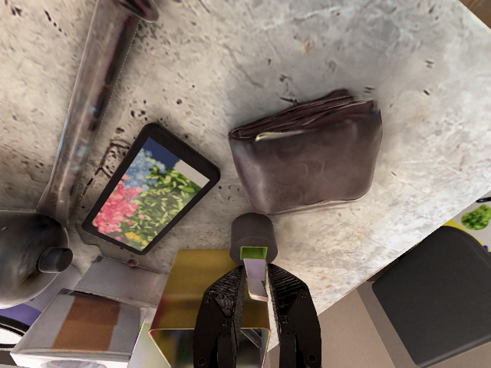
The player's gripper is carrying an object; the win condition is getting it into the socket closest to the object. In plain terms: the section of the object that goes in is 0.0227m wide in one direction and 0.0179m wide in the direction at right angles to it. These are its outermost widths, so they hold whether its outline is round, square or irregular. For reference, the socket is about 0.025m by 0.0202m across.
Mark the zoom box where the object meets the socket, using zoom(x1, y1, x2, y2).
zoom(190, 210, 290, 310)
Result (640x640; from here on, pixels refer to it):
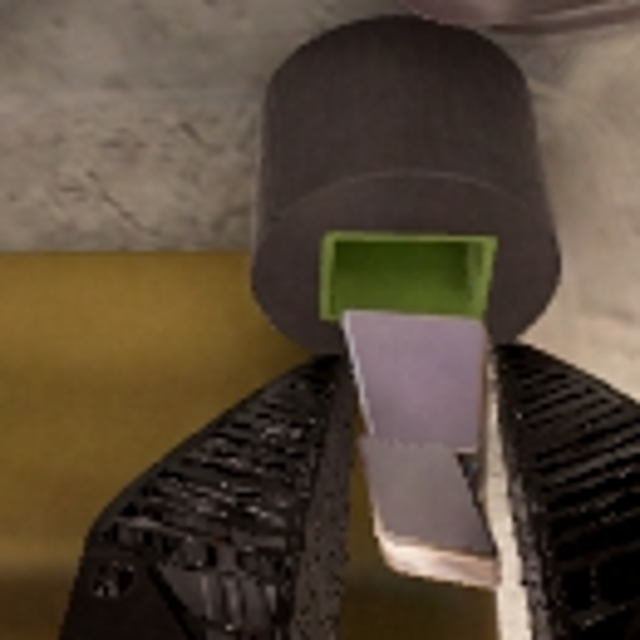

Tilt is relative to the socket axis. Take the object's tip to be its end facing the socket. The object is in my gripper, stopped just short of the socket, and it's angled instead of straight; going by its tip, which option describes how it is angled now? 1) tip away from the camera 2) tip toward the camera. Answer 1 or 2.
2

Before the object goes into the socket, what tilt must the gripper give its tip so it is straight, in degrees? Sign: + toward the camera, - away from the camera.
-9°

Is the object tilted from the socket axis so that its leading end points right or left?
right

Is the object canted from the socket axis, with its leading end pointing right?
yes

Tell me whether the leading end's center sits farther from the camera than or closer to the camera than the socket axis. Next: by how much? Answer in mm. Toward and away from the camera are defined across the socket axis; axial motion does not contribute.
3.4 mm closer

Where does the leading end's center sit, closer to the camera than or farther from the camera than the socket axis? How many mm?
3.4 mm closer

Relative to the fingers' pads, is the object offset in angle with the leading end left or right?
right

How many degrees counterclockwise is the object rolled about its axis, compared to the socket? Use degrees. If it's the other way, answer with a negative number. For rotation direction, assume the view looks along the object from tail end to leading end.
8

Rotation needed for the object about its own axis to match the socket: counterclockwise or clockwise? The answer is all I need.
clockwise

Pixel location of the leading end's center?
[418, 338]

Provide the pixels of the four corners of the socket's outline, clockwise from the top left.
[333, 238], [485, 242], [473, 318], [329, 315]

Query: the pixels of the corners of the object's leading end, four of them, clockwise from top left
[342, 305], [486, 316], [491, 369], [355, 359]

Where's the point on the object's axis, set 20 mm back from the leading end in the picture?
[406, 470]

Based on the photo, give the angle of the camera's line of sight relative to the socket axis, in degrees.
53

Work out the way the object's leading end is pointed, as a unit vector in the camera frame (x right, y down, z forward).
[0.13, -0.67, 0.73]

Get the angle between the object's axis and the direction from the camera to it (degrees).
65

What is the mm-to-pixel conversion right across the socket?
5.9

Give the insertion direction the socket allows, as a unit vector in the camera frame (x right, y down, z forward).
[-0.01, -0.55, 0.84]

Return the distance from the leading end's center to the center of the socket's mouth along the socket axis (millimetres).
13.5

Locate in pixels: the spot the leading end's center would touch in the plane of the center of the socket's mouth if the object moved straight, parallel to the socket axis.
[414, 266]

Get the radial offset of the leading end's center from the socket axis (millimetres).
3.7
